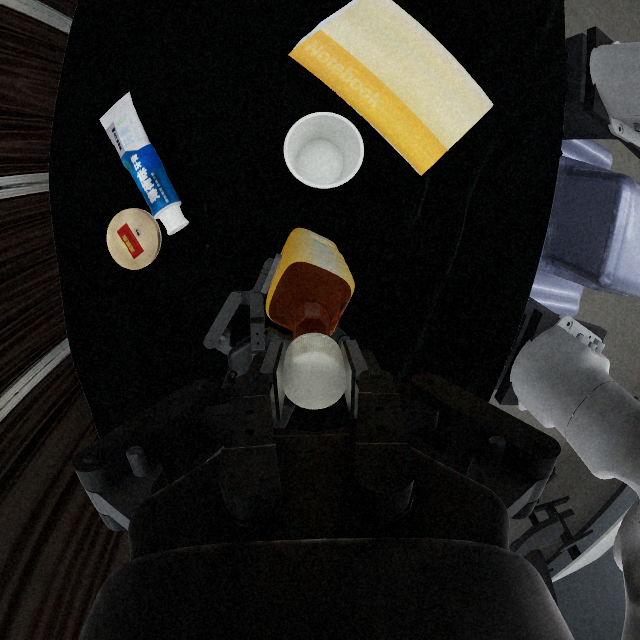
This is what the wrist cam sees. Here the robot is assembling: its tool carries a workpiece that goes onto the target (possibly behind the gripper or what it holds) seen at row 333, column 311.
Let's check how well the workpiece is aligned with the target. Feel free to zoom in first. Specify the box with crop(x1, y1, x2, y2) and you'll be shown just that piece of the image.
crop(250, 290, 370, 410)
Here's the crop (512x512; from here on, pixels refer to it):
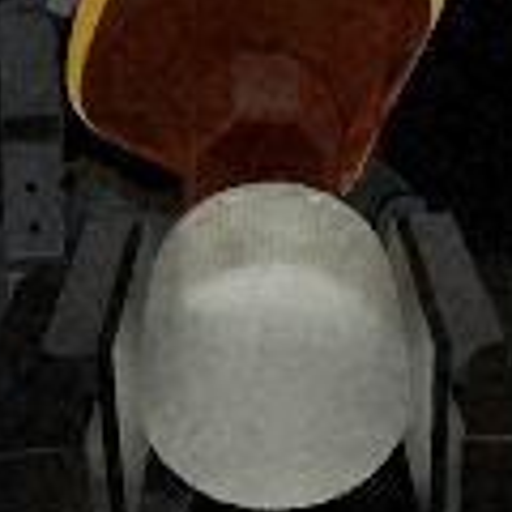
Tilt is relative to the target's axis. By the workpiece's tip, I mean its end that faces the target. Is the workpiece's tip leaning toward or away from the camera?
It's leaning away from the camera.
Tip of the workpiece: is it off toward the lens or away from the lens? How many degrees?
Away from the lens, 8.0°
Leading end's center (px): (271, 297)
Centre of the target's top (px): (263, 184)
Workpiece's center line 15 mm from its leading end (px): (273, 352)
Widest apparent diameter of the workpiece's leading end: 244 px
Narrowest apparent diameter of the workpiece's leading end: 222 px
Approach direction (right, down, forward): [-0.05, -0.41, 0.91]
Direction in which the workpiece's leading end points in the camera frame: [-0.03, -0.28, 0.96]
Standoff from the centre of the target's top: 30.2 mm
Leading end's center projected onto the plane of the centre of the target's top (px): (265, 183)
